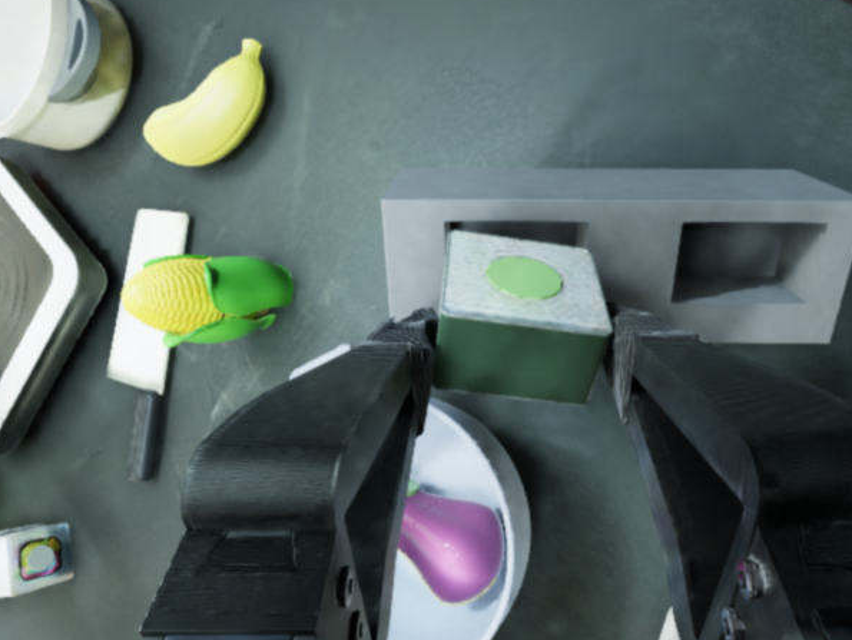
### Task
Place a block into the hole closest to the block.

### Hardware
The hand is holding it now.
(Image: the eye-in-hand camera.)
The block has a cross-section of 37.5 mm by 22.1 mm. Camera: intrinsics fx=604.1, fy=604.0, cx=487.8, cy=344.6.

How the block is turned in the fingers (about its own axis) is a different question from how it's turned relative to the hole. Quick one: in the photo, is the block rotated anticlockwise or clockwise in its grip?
It's rotated clockwise in its grip.

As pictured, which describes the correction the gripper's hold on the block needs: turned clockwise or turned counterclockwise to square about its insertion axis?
It needs to be turned counterclockwise.

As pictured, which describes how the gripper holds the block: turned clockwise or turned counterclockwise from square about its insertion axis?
It's held turned clockwise from square.

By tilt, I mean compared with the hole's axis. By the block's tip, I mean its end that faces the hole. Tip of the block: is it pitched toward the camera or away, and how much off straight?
Toward, 12°

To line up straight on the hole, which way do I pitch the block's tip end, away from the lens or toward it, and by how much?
Away from the lens, 12°

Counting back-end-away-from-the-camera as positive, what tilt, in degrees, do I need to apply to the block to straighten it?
-12 degrees

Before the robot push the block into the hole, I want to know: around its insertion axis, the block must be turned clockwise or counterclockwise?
Counterclockwise

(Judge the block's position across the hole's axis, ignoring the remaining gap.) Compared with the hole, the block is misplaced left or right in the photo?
Left

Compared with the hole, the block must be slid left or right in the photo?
Right

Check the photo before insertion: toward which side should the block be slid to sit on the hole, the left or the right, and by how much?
The right, 0.8 mm
